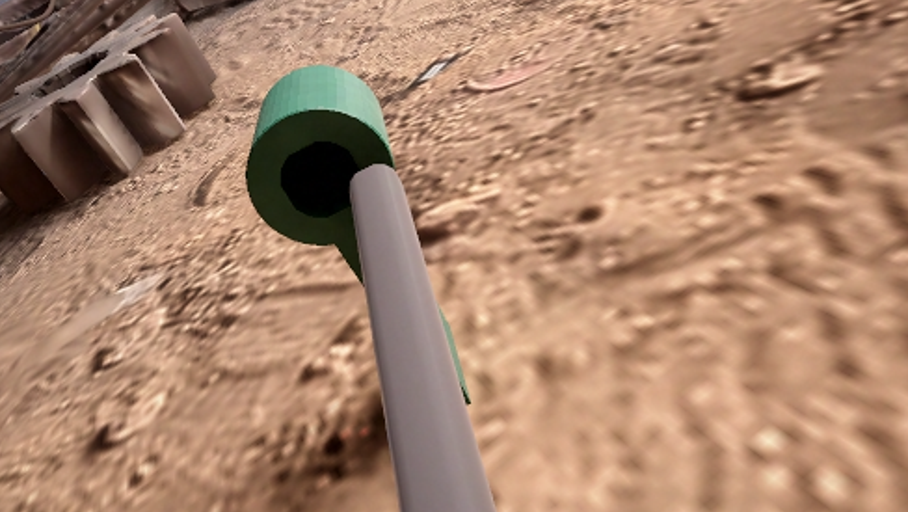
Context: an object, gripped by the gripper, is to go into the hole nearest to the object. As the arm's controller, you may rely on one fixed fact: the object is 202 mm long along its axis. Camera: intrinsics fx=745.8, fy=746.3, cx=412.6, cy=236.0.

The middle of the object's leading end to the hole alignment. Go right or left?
Left
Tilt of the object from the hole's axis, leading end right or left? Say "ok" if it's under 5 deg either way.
ok
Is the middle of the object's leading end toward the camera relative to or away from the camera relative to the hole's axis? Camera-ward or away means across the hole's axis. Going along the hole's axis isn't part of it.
Toward
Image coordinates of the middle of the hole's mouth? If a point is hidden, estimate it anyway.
(321, 180)
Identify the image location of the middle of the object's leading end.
(376, 188)
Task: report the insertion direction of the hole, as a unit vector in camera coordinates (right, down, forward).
[-0.11, -0.44, 0.89]
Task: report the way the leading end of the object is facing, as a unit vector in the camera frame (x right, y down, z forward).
[-0.15, -0.53, 0.84]
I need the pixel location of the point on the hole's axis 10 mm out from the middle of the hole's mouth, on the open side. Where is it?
(321, 201)
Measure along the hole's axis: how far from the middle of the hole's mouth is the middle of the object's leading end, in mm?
9.2 mm
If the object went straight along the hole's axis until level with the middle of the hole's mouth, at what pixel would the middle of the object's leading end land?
(373, 170)
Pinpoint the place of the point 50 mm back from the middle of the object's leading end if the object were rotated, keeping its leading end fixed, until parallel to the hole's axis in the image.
(402, 342)
